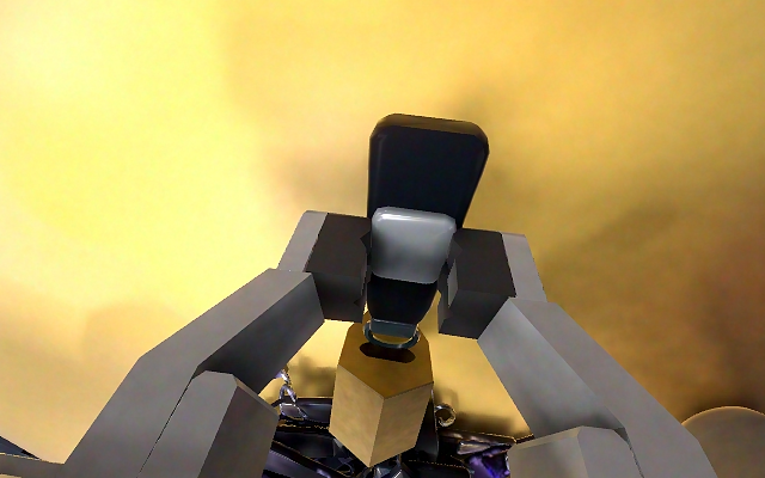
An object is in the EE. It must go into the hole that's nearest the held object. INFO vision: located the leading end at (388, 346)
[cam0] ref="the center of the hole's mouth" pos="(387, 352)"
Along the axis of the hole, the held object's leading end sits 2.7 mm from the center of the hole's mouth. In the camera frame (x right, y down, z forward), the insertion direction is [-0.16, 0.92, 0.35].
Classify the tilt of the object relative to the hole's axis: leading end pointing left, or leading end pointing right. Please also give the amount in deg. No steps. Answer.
0 degrees
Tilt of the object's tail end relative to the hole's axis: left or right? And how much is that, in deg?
0 degrees
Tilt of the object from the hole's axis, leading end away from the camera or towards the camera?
away
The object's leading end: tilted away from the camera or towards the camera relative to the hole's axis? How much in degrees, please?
away, 26 degrees
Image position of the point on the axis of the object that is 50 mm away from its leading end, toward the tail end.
(403, 272)
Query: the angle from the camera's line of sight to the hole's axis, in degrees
47 degrees
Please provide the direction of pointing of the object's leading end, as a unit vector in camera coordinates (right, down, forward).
[-0.06, 0.68, 0.73]
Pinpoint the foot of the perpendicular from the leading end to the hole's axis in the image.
(388, 346)
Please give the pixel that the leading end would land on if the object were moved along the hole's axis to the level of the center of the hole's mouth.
(387, 351)
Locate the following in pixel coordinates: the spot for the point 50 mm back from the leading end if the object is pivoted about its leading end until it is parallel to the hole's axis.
(413, 229)
